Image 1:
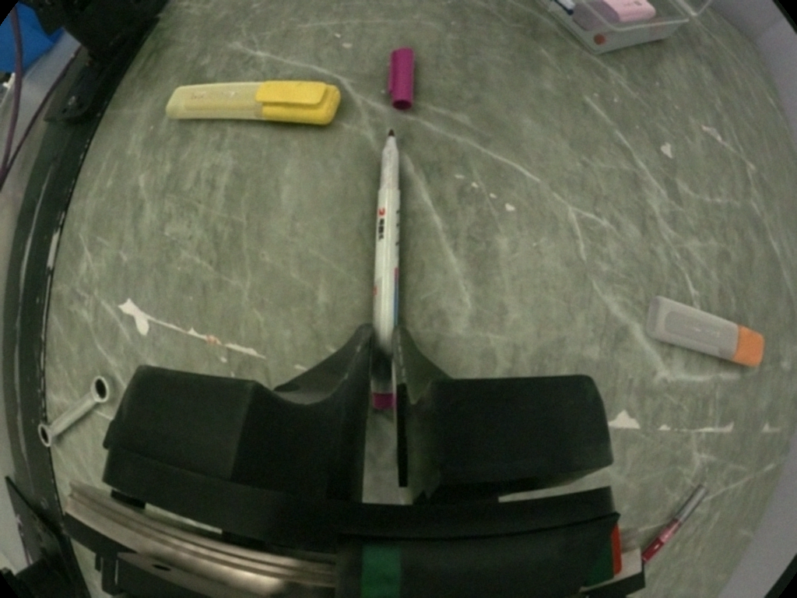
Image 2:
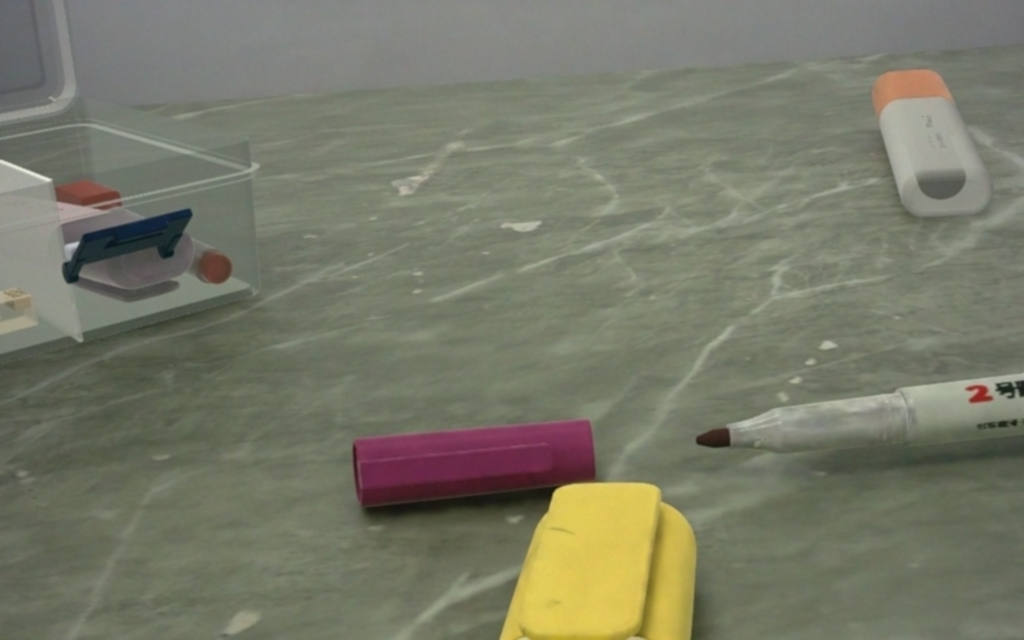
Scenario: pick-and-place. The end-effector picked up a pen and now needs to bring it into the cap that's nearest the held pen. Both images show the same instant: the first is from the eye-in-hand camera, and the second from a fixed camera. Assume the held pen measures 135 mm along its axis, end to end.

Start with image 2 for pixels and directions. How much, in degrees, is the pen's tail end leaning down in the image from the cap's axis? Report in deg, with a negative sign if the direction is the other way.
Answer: -1

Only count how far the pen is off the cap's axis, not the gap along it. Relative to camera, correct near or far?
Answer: Far

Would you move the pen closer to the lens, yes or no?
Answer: No

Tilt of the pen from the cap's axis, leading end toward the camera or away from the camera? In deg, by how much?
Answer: 0 degrees
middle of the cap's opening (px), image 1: [401, 104]
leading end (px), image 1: [391, 129]
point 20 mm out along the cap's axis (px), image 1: [401, 135]
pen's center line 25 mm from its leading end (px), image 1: [389, 172]
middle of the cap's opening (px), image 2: [592, 449]
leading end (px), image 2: [695, 440]
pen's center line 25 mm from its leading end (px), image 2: [842, 424]
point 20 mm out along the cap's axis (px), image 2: [707, 438]
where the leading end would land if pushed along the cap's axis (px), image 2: [594, 451]
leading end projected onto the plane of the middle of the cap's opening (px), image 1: [392, 102]
